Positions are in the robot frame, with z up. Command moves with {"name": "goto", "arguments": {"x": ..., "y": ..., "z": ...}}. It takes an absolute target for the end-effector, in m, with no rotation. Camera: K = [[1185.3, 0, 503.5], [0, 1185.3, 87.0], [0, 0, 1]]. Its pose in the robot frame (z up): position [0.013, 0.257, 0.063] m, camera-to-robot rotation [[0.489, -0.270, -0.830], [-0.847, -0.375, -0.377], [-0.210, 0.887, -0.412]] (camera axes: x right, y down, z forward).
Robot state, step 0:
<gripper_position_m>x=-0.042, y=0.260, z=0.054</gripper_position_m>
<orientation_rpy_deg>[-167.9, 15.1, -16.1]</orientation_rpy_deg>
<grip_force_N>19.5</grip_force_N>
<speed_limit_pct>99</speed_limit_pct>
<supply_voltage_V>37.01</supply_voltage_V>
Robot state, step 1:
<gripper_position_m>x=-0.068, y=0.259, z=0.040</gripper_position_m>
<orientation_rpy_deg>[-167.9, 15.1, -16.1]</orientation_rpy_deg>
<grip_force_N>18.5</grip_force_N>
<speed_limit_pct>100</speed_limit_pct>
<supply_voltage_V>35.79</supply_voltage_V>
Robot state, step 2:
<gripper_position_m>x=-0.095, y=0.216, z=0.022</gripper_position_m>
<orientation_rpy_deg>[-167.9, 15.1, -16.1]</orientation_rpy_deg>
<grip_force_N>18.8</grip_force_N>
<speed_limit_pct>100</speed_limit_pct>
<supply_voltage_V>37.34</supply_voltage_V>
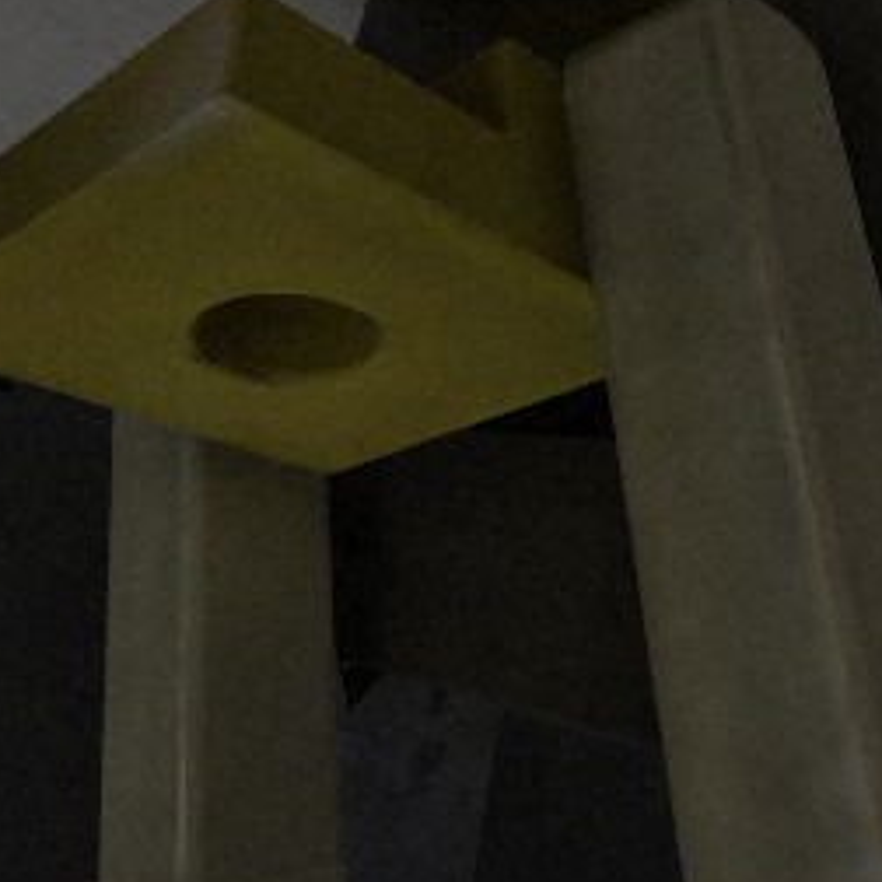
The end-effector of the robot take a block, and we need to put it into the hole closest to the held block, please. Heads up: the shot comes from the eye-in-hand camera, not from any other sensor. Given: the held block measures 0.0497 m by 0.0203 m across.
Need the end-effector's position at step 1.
x=-0.068, y=0.259, z=0.040

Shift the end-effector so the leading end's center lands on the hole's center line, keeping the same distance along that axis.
{"name": "goto", "arguments": {"x": -0.094, "y": 0.216, "z": 0.020}}
